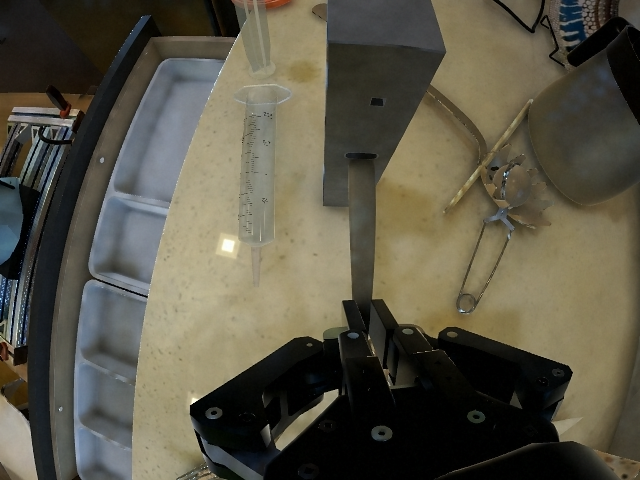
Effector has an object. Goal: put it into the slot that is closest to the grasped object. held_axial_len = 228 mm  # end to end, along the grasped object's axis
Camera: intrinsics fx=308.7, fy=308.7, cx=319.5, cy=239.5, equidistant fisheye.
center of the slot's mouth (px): (361, 155)
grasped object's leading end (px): (361, 159)
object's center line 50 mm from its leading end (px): (362, 251)
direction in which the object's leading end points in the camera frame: [0.00, -1.00, -0.01]
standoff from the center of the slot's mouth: 0 mm
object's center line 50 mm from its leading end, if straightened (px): (362, 250)
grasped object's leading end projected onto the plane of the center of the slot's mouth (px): (361, 158)
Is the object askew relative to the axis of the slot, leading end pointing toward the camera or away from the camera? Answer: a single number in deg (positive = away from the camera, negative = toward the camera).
-9
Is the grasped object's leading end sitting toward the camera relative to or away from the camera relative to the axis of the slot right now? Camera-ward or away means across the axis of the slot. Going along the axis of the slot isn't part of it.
away
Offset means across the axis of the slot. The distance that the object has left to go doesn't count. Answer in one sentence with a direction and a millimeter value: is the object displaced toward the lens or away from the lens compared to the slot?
It is displaced 4 mm away from the lens.
